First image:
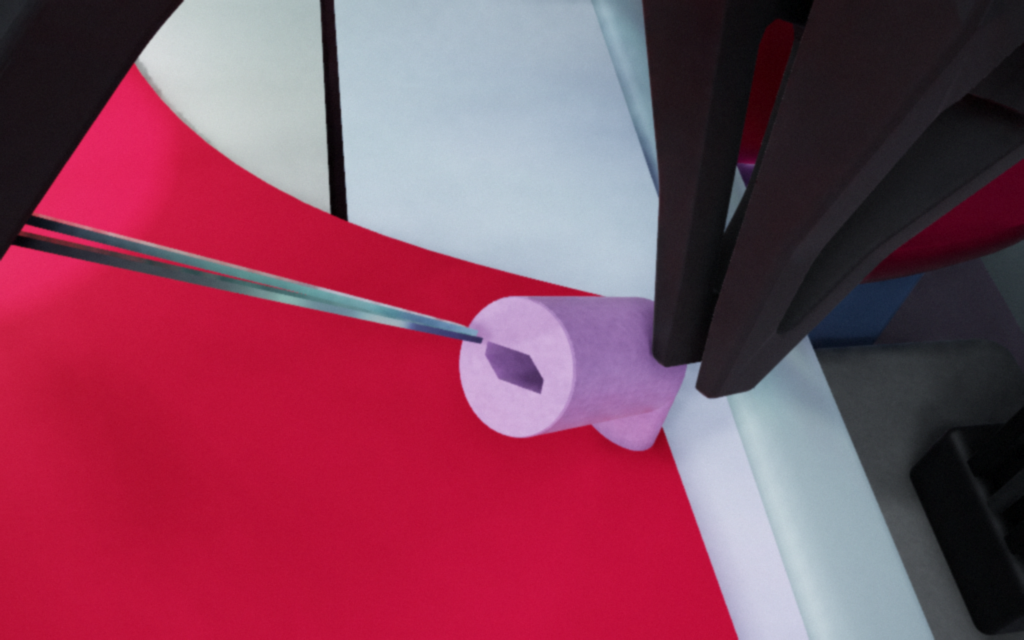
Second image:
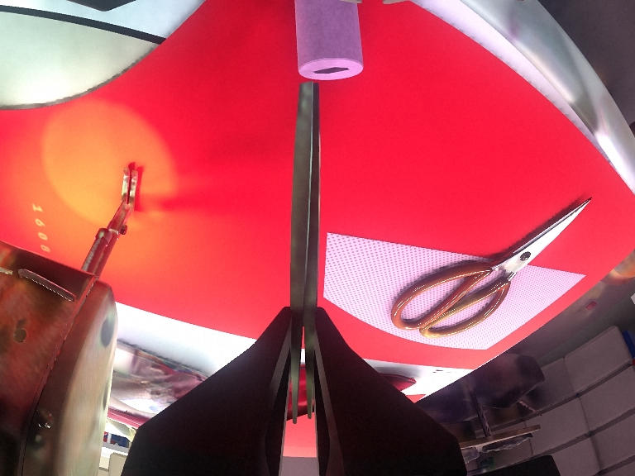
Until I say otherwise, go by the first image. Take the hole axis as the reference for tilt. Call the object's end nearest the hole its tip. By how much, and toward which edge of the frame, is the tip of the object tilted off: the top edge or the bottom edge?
9° toward the bottom edge

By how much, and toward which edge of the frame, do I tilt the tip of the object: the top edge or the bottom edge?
9° toward the top edge

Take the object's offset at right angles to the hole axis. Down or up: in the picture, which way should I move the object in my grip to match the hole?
down

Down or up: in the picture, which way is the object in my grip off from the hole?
up

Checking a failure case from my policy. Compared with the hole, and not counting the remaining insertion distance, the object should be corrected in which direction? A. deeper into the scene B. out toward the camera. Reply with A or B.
B

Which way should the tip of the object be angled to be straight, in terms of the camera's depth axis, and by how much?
Toward the camera, 3°
